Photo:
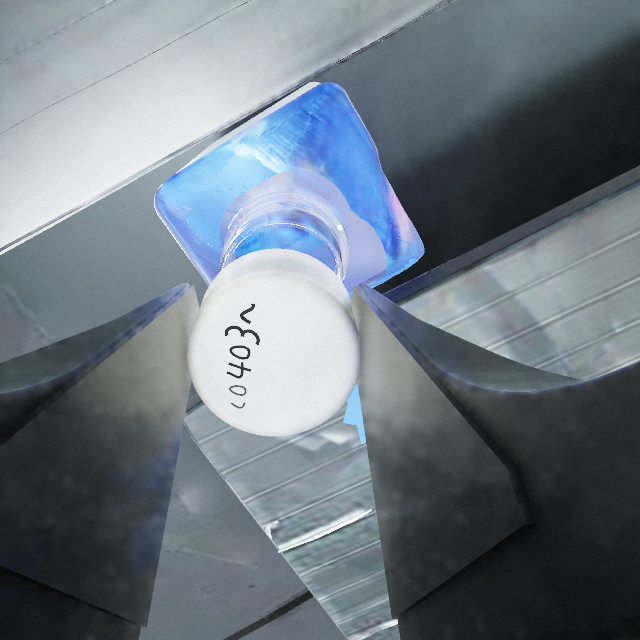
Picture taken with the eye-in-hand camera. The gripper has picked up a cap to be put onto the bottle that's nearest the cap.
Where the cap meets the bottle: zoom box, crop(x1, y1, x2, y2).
crop(110, 230, 390, 510)
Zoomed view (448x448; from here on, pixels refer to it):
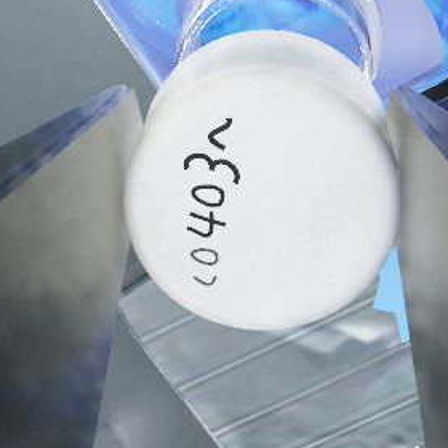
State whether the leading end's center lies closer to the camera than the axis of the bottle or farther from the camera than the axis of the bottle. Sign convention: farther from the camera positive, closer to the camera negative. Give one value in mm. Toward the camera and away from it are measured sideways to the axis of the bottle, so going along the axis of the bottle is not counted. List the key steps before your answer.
Leading end at (268,151), bottle at (273,82)
Gap along the axis ≈ 6.0 mm
Pushed straight on, it lands at (269,136)
Its miss has a component of 54.5 px farther from the camera
Scale that way ≈ 5.49 px/mm
Offset = 54.5 / 5.49 = 9.9 mm
=> 9.9
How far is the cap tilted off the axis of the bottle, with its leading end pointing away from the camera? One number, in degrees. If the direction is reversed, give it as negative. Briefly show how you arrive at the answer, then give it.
Leading end at (268,151)
20 mm back along its center line: (264,194)
If it were straight, that would be at (264,209)
The difference has a component of 14.0 px closer to the camera
At about 6.16 px/mm, that's 14.0 / 6.16 = 2.3 mm
Its rear end leans asin(2.3 / 20) = 7° that way, so its leading end points farther from the camera
=> 7
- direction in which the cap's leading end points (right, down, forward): [-0.05, -0.30, 0.95]
